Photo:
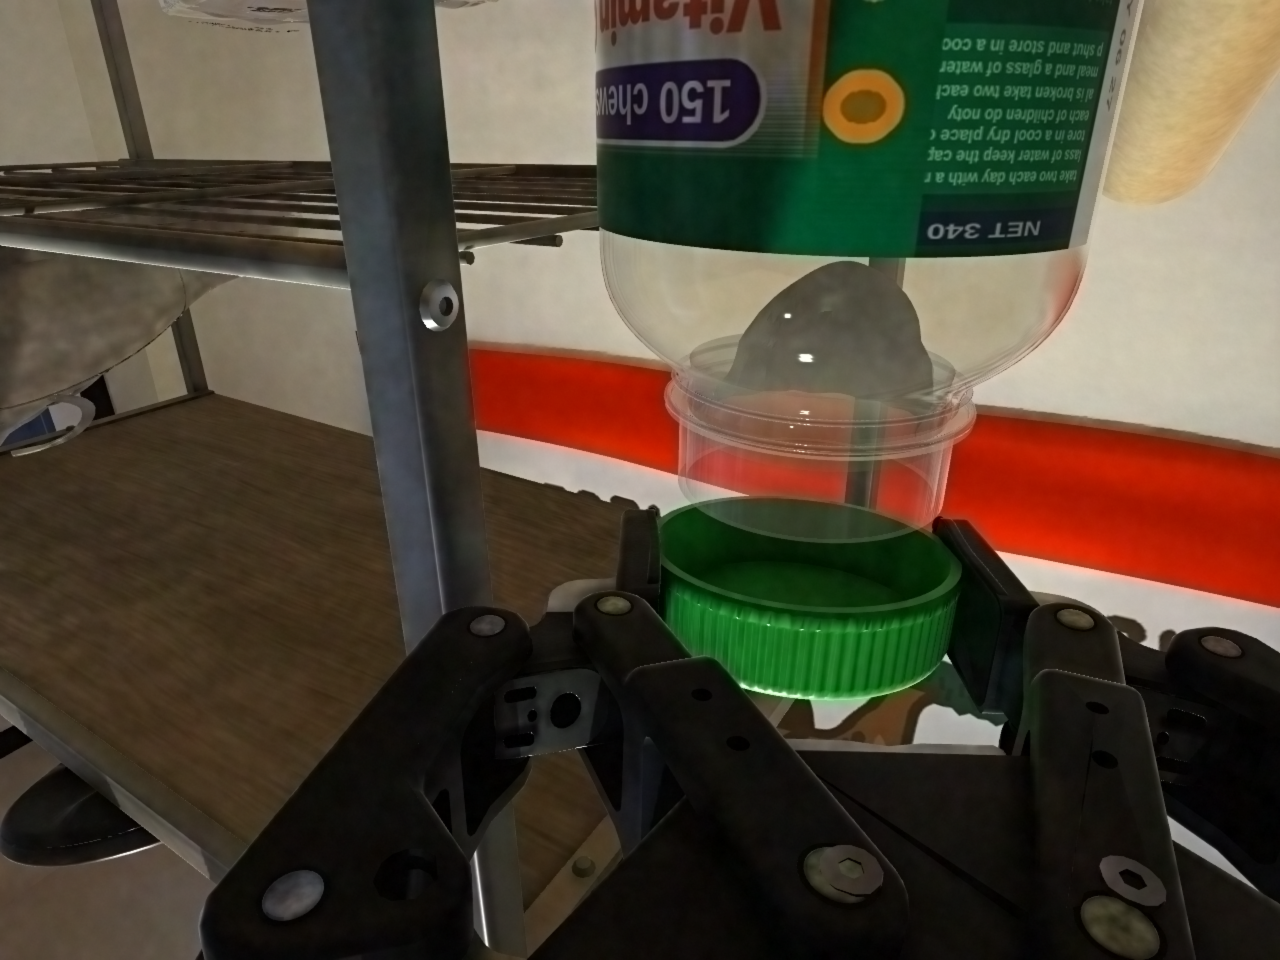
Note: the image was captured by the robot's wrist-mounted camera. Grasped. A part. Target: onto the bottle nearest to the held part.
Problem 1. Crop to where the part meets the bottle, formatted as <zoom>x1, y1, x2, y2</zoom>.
<zoom>600, 330, 1090, 820</zoom>
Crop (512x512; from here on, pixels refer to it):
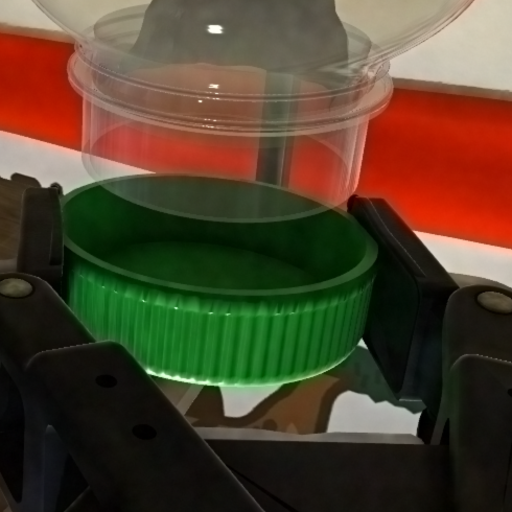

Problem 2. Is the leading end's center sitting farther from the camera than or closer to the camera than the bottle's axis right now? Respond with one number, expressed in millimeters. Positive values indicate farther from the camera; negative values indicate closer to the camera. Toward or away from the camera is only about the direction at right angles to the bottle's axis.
-6

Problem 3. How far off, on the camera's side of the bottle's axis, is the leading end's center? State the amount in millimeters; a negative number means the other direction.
6

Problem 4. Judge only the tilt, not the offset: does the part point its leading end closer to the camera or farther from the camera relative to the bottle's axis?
Farther

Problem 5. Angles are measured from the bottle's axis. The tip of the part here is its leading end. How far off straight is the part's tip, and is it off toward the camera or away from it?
7°, away from the camera

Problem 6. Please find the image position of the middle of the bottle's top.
[216, 160]

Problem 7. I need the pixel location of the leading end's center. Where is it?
[208, 223]

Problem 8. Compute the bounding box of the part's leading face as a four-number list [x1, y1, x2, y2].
[47, 172, 380, 296]

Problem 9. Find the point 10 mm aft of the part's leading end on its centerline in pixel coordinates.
[203, 272]

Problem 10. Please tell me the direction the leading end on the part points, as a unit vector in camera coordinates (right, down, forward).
[0.03, -0.95, -0.30]

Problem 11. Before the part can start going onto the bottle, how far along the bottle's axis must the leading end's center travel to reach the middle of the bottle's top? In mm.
10 mm

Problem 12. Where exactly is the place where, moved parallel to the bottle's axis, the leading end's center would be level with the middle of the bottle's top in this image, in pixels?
[212, 174]
